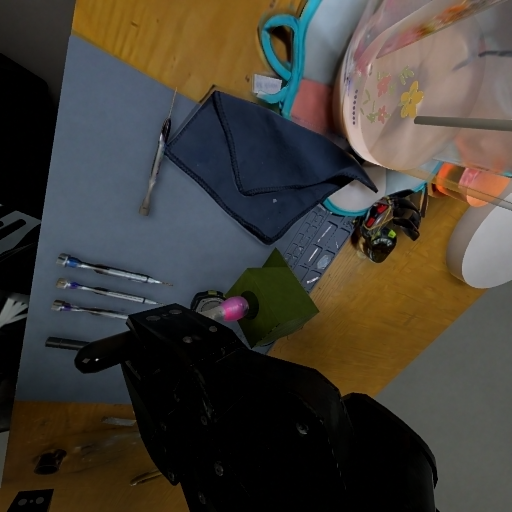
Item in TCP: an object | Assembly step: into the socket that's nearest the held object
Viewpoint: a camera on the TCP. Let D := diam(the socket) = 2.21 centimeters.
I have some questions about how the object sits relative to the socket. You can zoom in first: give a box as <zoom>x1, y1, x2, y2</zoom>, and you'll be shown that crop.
<zoom>190, 250, 290, 350</zoom>
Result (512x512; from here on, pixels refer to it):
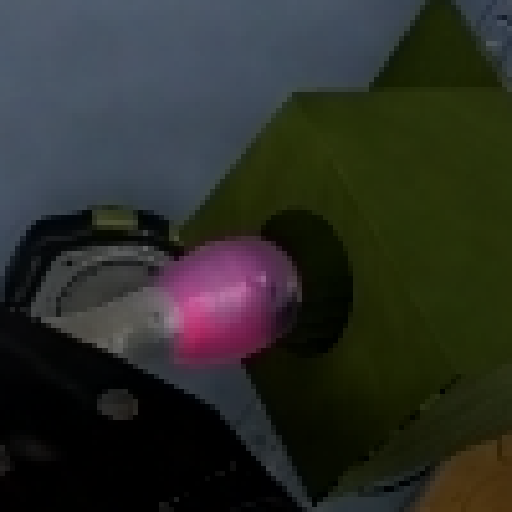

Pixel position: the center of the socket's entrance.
[299, 281]

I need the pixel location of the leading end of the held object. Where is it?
[280, 281]

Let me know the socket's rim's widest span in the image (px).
151 px

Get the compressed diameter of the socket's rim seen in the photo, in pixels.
102 px

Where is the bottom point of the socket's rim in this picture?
[311, 358]

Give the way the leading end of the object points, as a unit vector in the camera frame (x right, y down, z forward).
[0.58, -0.04, 0.81]

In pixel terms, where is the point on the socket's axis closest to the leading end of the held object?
[283, 284]

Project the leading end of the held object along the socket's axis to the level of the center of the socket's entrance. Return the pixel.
[296, 278]

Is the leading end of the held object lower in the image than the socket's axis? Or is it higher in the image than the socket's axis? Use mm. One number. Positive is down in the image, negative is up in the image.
-0.6

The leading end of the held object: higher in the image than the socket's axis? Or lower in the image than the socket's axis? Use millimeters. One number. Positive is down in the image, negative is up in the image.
-0.6

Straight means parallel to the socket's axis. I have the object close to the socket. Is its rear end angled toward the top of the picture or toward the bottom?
Bottom

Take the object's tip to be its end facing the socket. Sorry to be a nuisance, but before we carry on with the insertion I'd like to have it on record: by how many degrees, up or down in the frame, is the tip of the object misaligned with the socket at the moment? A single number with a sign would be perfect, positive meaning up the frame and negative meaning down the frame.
+6°

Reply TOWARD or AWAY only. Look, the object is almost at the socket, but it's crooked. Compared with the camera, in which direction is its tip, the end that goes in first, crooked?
AWAY

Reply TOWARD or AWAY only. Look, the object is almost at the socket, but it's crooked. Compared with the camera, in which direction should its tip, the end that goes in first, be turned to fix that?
TOWARD

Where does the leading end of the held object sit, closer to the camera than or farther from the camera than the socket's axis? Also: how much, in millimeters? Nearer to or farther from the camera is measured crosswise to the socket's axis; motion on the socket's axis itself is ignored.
Farther, 0.6 mm
